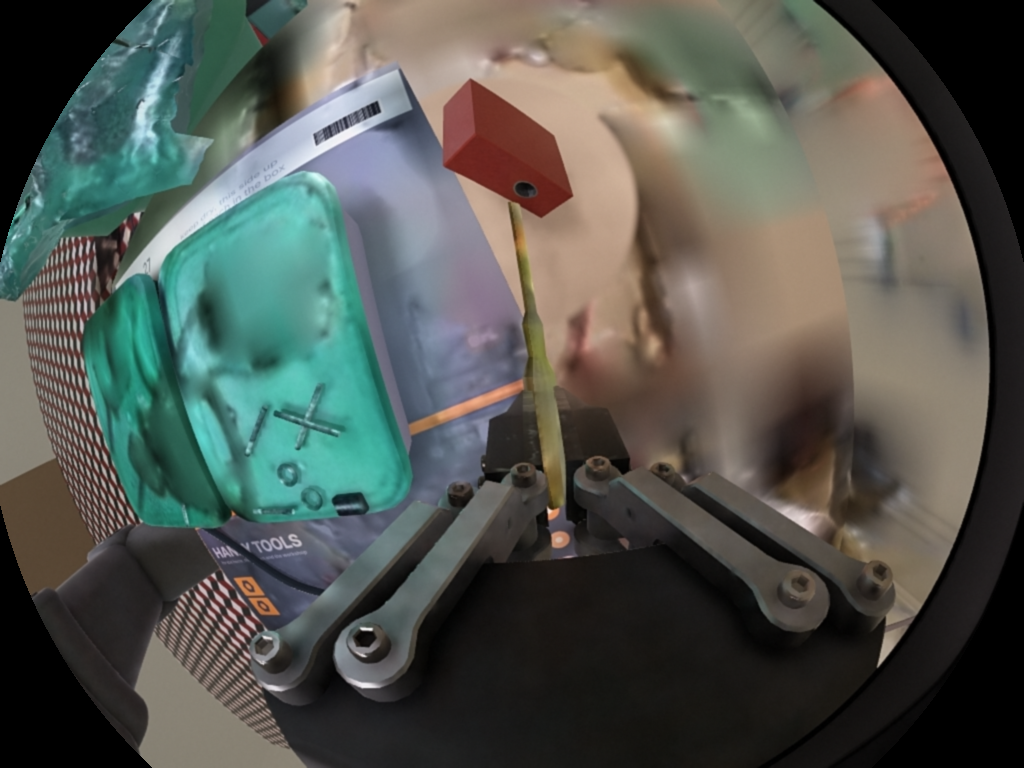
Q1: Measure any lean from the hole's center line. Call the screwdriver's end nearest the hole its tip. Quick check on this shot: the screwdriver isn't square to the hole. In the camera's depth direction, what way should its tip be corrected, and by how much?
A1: Away from the camera, 15.4°
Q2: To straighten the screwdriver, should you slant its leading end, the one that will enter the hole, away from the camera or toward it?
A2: away
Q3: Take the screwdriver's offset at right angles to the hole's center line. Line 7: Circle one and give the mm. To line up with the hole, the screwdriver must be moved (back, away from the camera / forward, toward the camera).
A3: Forward, toward the camera, 4 mm
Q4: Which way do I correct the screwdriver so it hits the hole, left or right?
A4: right
